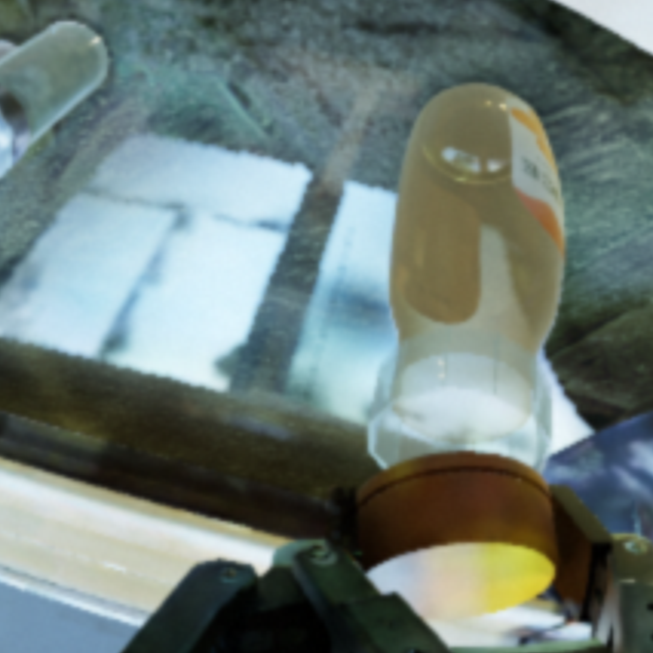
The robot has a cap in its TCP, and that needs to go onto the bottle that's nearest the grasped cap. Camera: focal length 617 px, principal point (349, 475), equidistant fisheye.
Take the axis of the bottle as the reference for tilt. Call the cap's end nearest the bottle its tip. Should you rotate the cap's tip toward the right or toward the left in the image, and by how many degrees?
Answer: Toward the right, 10°

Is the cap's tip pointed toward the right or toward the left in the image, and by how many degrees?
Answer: Toward the left, 10°

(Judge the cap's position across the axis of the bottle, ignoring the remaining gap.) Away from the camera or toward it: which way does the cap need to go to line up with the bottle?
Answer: toward
